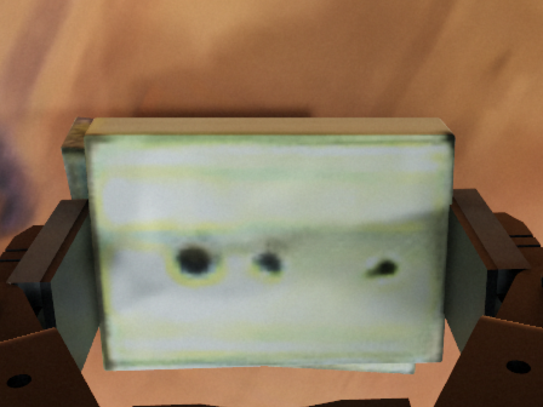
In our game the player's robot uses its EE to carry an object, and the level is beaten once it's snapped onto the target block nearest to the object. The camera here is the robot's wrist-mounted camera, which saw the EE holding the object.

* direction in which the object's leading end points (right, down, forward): [-0.01, -0.34, 0.94]
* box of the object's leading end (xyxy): [89, 111, 442, 340]
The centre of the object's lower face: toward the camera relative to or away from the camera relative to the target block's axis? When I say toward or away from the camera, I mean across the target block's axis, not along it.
toward
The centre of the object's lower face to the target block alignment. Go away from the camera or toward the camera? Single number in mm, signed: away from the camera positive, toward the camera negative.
+10
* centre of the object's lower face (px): (268, 231)
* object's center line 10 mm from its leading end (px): (268, 254)
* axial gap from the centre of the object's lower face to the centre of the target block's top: 3 mm
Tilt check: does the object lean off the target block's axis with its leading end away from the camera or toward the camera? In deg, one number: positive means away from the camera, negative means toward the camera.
+4.4
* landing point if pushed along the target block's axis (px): (268, 225)
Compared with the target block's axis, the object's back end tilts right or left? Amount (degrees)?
left, 1.1°
